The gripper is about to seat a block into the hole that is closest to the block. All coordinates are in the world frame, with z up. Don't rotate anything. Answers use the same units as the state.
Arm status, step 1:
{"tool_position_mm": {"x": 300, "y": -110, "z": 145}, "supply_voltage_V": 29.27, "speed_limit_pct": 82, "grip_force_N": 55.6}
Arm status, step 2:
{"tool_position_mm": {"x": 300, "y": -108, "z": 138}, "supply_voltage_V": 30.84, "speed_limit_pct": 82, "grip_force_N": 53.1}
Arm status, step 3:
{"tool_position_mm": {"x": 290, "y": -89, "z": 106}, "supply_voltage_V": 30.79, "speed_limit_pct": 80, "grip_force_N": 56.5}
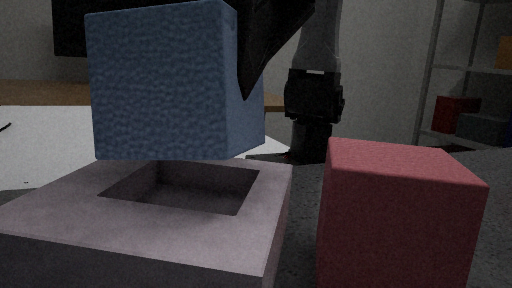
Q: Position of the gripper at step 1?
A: {"x": 300, "y": -110, "z": 145}
